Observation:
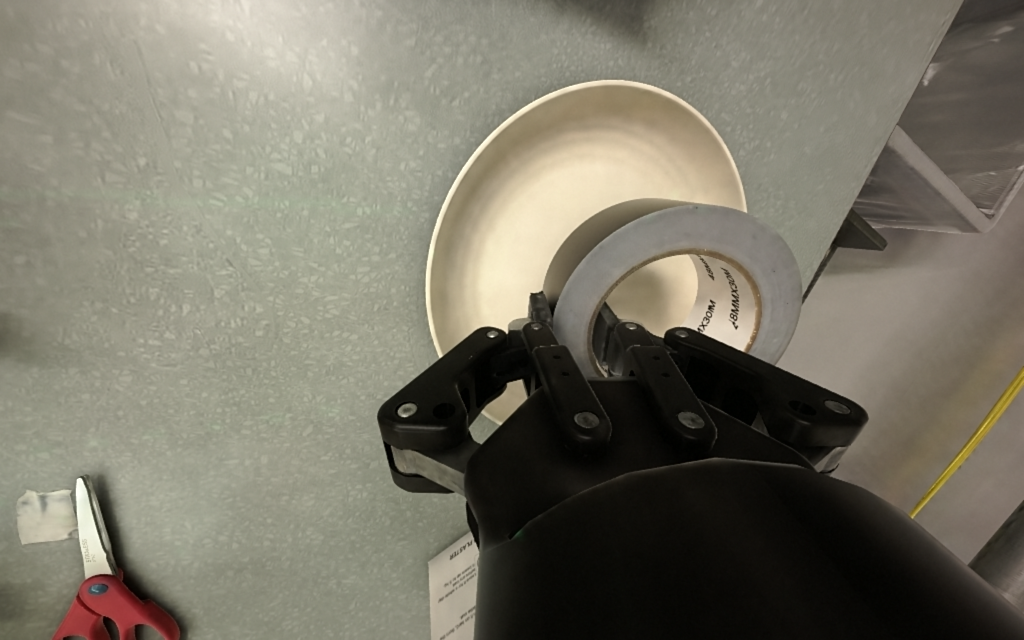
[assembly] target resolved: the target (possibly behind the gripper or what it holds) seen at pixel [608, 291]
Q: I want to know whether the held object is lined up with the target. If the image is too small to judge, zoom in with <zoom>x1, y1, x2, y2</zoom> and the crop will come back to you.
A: <zoom>310, 0, 900, 590</zoom>
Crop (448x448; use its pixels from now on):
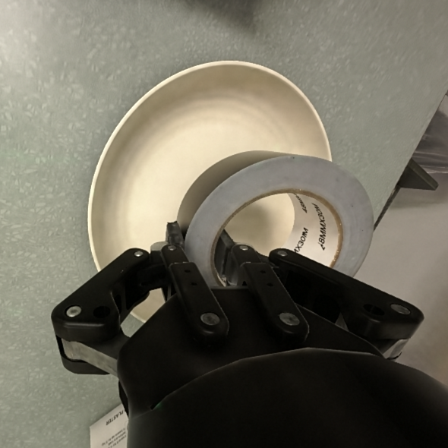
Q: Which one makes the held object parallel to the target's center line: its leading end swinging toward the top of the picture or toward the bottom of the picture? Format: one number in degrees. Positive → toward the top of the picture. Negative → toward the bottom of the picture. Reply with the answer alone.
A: -11
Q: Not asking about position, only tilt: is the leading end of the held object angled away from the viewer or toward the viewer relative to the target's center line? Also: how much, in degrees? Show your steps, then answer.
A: Leading end at (246, 225)
30 mm back along its center line: (261, 240)
If it were straight, that would be at (273, 236)
The difference has a component of 7.7 px toward the viewer
At about 1.07 px/mm, that's 7.7 / 1.07 = 7.2 mm
Its back end leans asin(7.2 / 30) = 14° that way, so its leading end points away from the viewer
Answer: Away, 14°
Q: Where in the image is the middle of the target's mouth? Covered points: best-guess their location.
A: (226, 221)
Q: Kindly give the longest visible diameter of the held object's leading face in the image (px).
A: 151 px
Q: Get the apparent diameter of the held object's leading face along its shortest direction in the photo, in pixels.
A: 127 px
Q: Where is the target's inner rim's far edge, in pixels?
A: (309, 254)
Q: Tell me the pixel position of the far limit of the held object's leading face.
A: (303, 252)
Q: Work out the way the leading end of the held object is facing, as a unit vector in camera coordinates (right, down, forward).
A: [0.00, -0.41, 0.91]
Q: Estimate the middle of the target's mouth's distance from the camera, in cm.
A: 23.4 cm
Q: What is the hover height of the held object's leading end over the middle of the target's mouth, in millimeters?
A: 28.1 mm
